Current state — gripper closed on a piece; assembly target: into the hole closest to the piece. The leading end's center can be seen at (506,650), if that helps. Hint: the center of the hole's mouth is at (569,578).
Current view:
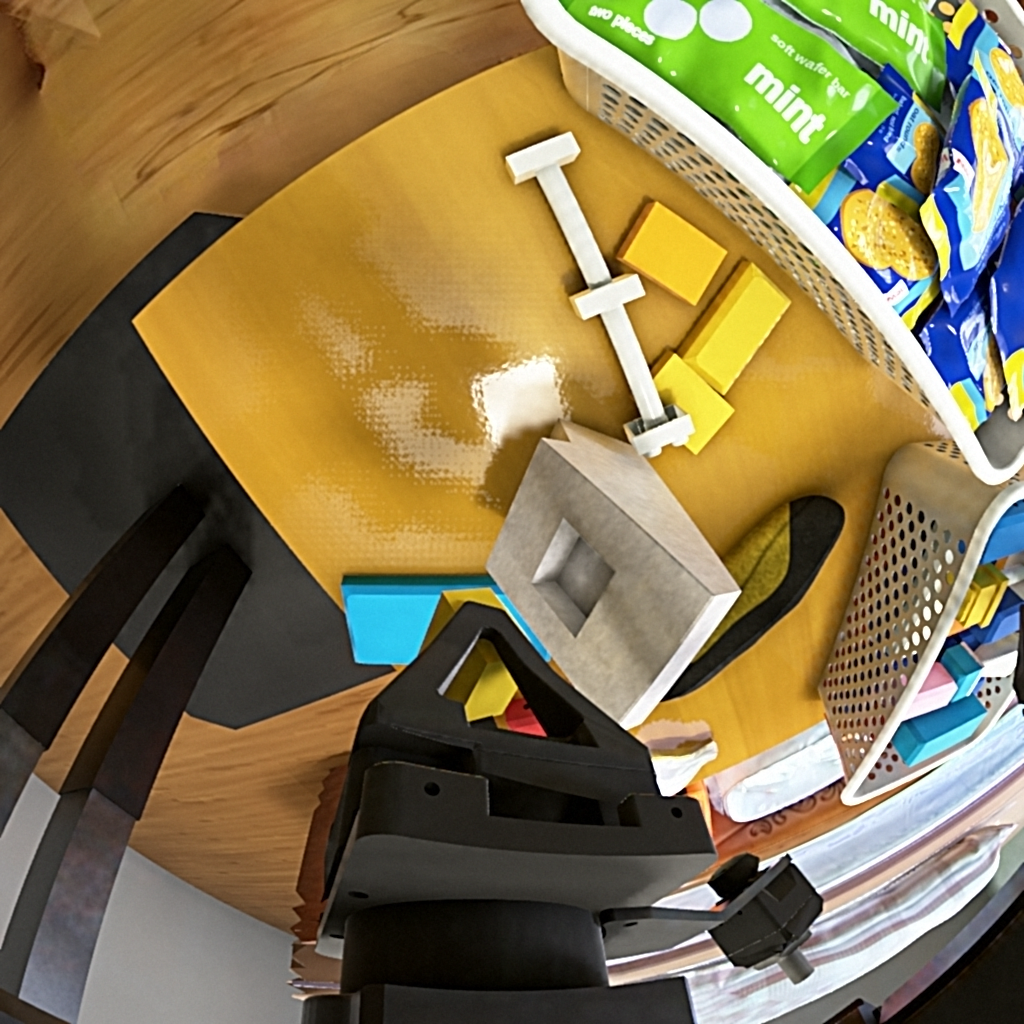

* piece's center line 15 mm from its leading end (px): (471,655)
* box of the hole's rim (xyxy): [530, 517, 615, 638]
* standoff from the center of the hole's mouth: 0.034 m
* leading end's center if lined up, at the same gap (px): (501,582)
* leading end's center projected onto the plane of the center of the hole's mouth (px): (574,638)
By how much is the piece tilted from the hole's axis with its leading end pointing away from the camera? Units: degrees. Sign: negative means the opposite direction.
-0.1
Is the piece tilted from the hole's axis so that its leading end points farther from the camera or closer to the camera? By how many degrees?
closer, 0.1°
